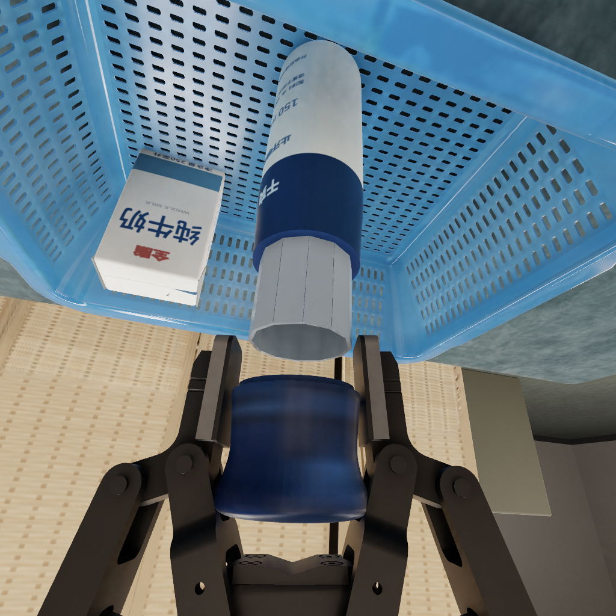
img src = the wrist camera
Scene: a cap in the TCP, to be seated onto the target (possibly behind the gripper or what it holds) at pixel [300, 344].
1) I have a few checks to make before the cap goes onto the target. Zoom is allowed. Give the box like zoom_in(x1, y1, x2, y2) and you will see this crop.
zoom_in(170, 300, 440, 570)
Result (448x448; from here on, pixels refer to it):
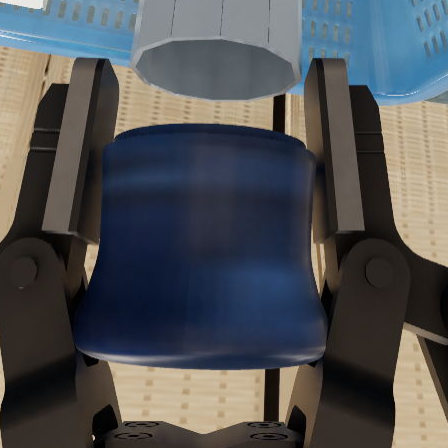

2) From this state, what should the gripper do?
Swing the cap's tail end 3 degrees toward the viewer, pivoting on its leading end. Shift the cap 2.7 mm toward the viewer. Then slide it straight on.

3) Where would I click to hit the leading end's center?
[210, 146]

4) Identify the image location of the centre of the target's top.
[215, 73]

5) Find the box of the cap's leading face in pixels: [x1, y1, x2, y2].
[113, 123, 305, 164]

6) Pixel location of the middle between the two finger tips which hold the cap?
[209, 88]

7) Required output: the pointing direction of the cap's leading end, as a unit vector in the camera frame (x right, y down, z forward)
[0.03, -0.90, 0.43]

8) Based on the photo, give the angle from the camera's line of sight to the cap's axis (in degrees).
78

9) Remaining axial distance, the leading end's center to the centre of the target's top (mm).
16.0 mm

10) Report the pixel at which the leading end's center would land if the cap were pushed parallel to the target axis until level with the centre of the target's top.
[215, 77]
